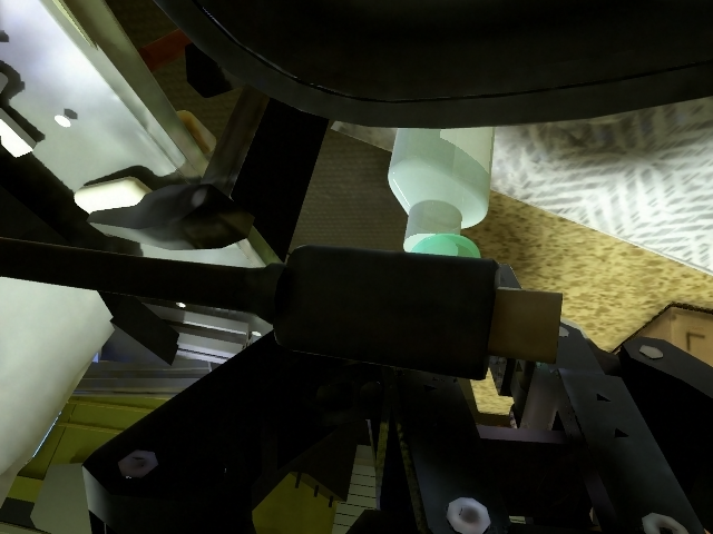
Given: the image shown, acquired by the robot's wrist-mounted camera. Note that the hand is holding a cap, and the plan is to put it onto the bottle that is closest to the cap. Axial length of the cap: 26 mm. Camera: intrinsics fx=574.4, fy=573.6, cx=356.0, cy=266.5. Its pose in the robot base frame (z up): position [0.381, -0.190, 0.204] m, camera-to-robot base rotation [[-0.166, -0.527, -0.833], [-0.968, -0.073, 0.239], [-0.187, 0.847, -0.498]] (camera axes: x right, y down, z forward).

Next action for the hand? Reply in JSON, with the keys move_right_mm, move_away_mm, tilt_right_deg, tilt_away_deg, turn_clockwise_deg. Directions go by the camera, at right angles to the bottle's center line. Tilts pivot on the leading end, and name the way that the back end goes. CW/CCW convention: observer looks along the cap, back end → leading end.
{"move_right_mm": -4.6, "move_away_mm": 3.1, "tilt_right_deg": -10, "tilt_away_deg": 16, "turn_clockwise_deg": 0}
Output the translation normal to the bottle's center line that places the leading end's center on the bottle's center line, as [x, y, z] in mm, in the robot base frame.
[-2.5, 4.9, 0.0]
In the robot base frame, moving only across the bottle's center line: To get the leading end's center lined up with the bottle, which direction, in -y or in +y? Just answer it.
+y
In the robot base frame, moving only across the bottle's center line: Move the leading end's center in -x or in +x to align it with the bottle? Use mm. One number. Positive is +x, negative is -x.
-2.5
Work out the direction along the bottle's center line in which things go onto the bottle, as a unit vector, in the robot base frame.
[0.00, 0.00, -1.00]
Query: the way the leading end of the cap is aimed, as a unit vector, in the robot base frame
[-0.25, 0.20, -0.95]
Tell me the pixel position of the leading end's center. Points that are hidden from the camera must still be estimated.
[443, 260]
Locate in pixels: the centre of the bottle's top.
[430, 249]
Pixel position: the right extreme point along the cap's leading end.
[480, 261]
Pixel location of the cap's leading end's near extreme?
[446, 232]
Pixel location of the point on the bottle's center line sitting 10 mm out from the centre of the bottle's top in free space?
[426, 275]
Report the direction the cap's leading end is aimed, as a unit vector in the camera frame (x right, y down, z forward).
[0.03, -0.69, 0.73]
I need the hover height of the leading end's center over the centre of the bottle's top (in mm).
5.5 mm
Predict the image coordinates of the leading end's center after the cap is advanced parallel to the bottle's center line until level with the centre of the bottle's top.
[445, 245]
